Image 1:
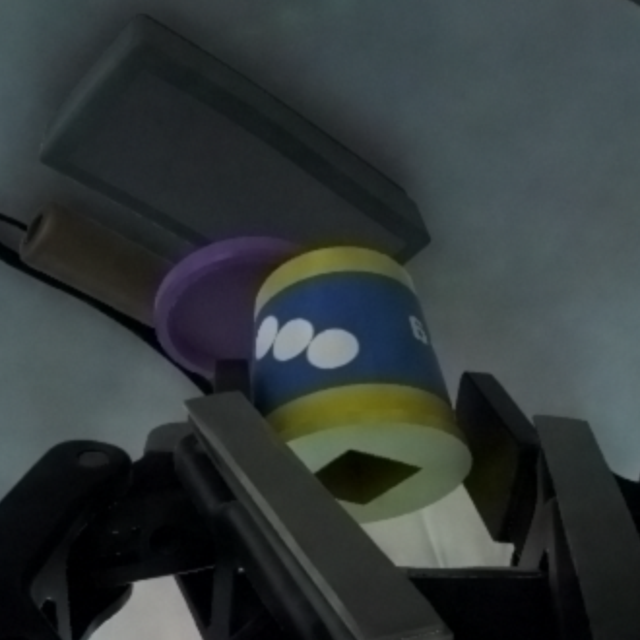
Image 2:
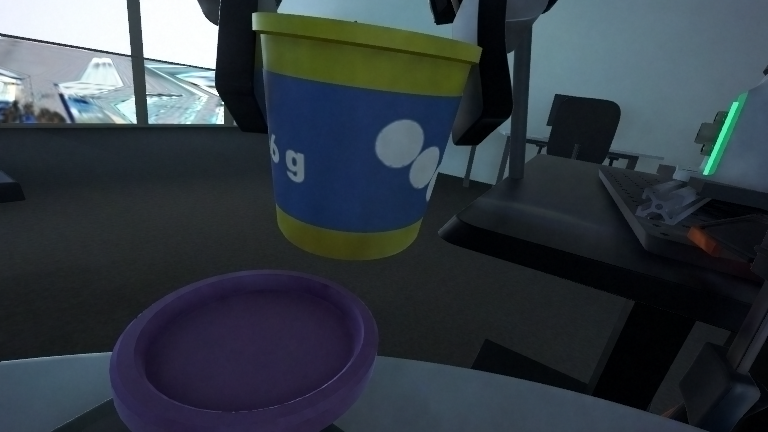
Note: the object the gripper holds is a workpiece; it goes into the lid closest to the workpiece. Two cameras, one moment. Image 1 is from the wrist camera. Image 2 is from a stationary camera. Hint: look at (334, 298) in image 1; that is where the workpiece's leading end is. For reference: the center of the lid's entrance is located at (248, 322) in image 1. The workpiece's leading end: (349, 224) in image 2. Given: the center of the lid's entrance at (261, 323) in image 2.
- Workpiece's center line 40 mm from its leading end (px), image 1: (353, 447)
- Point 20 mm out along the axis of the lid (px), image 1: (254, 379)
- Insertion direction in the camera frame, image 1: [-0.03, -0.77, 0.64]
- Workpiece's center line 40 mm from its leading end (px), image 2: (365, 68)
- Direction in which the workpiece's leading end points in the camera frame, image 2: [-0.13, 0.90, 0.41]
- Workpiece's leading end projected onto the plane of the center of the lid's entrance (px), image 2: (343, 274)
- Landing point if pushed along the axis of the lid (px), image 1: (325, 255)

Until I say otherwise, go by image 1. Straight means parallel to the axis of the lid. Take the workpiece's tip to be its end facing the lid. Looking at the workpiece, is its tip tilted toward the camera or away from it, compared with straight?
toward

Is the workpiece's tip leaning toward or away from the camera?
It's leaning toward the camera.

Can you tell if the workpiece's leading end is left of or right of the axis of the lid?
Right

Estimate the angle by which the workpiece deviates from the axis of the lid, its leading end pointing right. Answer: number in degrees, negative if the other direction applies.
3

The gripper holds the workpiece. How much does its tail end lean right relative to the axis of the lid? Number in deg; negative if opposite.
-3

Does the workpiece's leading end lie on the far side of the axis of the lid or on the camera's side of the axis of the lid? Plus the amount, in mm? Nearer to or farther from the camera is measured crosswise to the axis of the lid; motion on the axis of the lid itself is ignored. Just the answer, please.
Camera's side, 19.9 mm

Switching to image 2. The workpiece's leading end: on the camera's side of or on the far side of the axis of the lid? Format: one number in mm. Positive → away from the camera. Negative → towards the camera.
23.3
